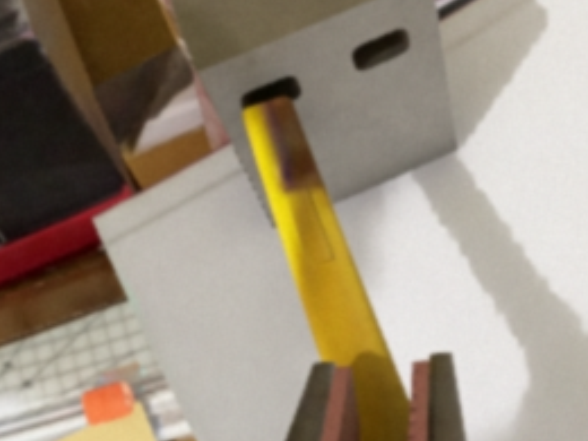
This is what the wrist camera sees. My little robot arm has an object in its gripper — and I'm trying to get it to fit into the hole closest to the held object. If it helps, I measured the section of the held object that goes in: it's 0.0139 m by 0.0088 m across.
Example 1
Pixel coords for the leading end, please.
(267,108)
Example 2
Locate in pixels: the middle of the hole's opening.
(271,96)
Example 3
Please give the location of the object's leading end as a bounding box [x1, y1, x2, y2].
[243, 93, 290, 123]
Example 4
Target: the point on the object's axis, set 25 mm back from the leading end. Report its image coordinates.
(289,171)
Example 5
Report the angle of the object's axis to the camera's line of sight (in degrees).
42
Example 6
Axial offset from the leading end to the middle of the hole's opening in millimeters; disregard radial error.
9.4 mm
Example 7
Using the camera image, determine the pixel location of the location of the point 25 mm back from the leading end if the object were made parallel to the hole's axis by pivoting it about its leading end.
(298,181)
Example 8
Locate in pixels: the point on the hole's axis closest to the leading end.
(281,121)
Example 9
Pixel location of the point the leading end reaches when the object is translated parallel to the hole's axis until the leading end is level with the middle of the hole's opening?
(256,83)
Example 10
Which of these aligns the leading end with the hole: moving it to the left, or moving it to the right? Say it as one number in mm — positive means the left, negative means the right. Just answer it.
-2.3
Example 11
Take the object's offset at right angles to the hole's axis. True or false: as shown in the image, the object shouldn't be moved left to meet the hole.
True
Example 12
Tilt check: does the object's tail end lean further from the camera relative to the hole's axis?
No
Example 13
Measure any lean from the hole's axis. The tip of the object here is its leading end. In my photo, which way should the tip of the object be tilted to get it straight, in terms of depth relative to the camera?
Toward the camera
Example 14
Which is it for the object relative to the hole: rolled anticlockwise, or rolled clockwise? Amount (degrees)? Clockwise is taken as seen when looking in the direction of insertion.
4 degrees clockwise
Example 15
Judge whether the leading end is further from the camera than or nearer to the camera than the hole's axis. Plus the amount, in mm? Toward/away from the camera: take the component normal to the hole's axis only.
8.4 mm nearer
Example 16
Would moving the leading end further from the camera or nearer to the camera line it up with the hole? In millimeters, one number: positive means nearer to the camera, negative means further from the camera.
-8.4
